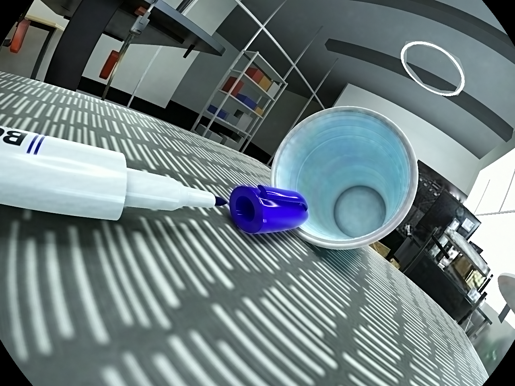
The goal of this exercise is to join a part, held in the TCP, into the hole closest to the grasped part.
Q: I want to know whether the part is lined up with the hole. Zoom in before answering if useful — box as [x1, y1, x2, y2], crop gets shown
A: [150, 130, 290, 270]
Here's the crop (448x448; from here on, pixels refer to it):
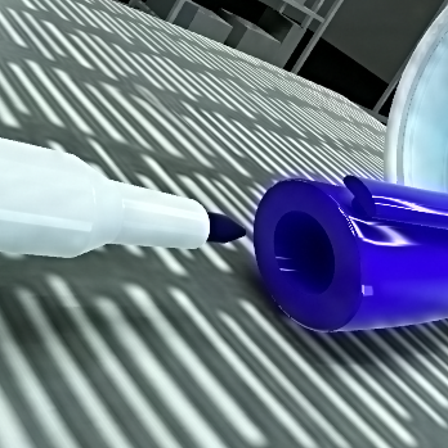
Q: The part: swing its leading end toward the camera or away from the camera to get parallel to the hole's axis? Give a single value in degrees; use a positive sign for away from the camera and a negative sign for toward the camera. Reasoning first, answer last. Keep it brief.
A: Leading end at [245, 231]
20 mm back along its center line: [89, 208]
If it were straight, that would be at [85, 213]
The difference has a component of 3.6 px toward the camera
At about 5.23 px/mm, that's 3.6 / 5.23 = 0.7 mm
Its back end leans asin(0.7 / 20) = 2° that way, so its leading end points away from the camera
=> -2
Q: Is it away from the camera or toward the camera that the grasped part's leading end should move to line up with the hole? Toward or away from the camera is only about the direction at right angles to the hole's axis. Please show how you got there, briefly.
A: Leading end at [245, 231], hole at [304, 252]
Gap along the axis ≈ 13.2 mm
Pushed straight in, it lands at [322, 240]
Its miss has a component of 17.6 px toward the camera
Scale that way ≈ 5.94 px/mm
Offset = 17.6 / 5.94 = 3.0 mm
=> away
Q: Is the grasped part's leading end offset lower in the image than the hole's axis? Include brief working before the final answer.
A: Leading end at [245, 231], hole at [304, 252]
Gap along the axis ≈ 13.2 mm
Pushed straight in, it lands at [322, 240]
Its miss has a component of 14.2 px up in the image
Scale that way ≈ 7.88 px/mm
Offset = 14.2 / 7.88 = 1.8 mm
=> no
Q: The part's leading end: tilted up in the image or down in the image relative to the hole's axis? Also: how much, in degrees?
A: down, 1°
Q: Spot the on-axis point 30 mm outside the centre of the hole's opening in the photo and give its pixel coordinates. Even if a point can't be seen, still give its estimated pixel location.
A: [97, 234]
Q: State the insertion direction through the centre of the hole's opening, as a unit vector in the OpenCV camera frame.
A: [0.62, 0.11, 0.78]
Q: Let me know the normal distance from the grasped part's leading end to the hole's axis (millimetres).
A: 3.5 mm
